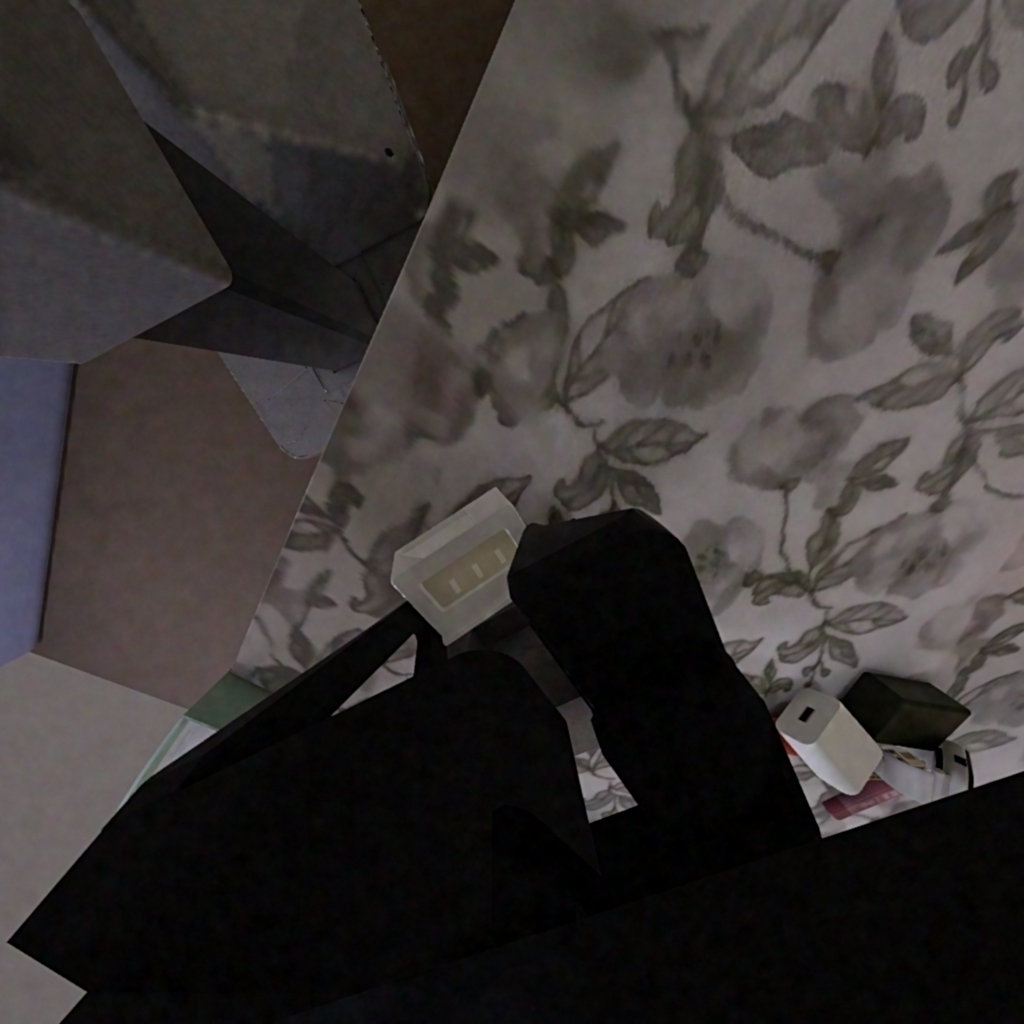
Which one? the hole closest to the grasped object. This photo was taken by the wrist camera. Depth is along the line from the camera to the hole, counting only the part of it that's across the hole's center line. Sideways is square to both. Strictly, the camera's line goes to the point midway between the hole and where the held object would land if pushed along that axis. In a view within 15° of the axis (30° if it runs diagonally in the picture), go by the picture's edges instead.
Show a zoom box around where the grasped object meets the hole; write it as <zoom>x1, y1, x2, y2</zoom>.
<zoom>390, 450, 650, 710</zoom>
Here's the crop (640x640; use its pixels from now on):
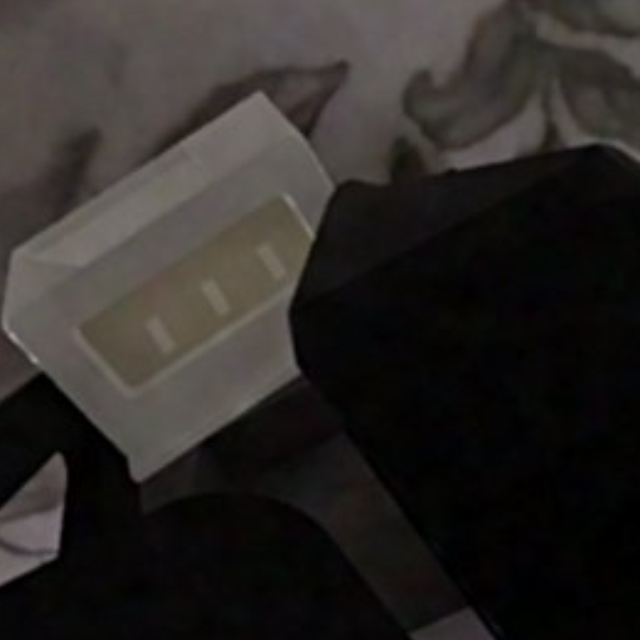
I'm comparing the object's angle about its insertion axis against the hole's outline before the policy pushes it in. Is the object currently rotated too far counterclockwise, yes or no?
Yes.
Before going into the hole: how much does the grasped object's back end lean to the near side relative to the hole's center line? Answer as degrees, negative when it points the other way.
8
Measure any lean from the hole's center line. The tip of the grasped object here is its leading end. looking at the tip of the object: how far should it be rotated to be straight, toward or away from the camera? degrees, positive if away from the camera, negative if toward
-8°
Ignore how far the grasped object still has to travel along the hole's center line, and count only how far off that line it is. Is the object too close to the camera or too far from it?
Too far
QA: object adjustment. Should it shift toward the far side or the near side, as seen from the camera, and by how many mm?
Near side, 6.2 mm
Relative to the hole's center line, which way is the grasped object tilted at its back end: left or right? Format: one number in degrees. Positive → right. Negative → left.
0
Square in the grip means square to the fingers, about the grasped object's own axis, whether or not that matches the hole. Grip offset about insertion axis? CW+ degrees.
-12°
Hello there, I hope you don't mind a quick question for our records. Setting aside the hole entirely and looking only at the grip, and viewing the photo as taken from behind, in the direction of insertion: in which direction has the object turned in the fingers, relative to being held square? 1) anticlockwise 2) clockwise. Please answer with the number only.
1
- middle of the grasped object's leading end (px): (255, 349)
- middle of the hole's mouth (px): (320, 434)
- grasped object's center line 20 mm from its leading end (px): (190, 263)
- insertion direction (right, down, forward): [0.53, 0.79, 0.30]
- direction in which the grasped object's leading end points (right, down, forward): [0.48, 0.77, 0.42]
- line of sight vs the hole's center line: 55°
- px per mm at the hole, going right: 6.2
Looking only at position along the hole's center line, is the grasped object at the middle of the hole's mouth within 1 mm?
no
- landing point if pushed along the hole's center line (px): (307, 416)
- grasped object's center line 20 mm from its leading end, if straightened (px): (185, 258)
